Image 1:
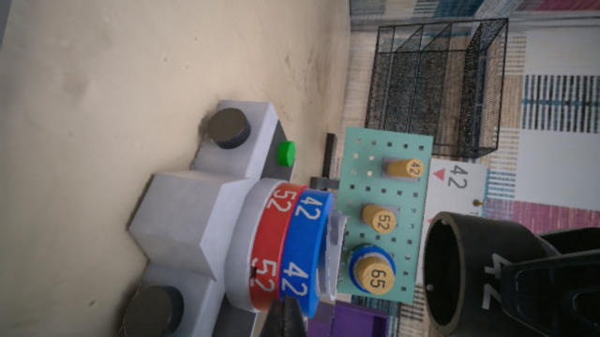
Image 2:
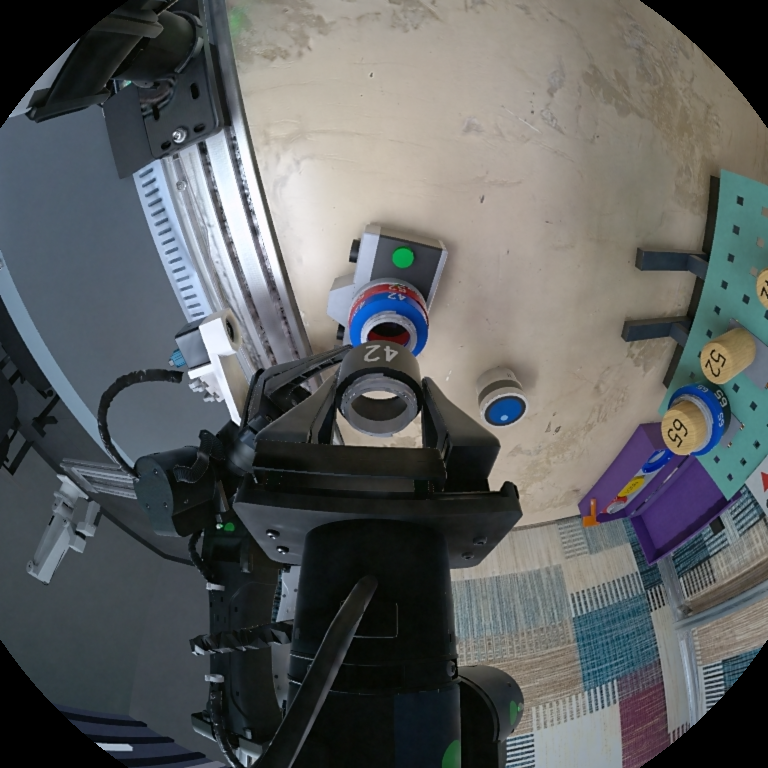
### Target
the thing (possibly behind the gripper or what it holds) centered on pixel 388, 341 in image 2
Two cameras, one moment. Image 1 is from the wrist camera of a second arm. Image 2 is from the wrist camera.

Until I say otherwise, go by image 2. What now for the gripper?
Move the gripped tube 5.1 mm to the right and 3.2 mm away from the viewer. Then push it straight on.
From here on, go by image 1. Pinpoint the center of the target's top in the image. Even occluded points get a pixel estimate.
(341, 254)
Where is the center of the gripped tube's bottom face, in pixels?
(438, 268)
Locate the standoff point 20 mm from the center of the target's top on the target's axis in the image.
(383, 263)
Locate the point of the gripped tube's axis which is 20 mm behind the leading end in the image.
(491, 278)
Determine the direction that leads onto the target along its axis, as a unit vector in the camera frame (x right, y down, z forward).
[-0.96, -0.12, 0.25]
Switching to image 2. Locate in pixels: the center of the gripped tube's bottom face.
(380, 373)
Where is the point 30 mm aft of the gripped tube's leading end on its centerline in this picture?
(379, 407)
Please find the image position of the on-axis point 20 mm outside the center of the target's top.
(388, 357)
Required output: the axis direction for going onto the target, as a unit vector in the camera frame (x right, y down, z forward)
[0.02, -0.65, 0.76]
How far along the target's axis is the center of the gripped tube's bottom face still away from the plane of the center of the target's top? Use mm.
41.9 mm
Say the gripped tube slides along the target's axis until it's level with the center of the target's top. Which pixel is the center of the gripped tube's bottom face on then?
(381, 337)
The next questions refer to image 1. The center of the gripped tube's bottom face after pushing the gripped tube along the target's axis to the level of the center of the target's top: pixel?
(342, 248)
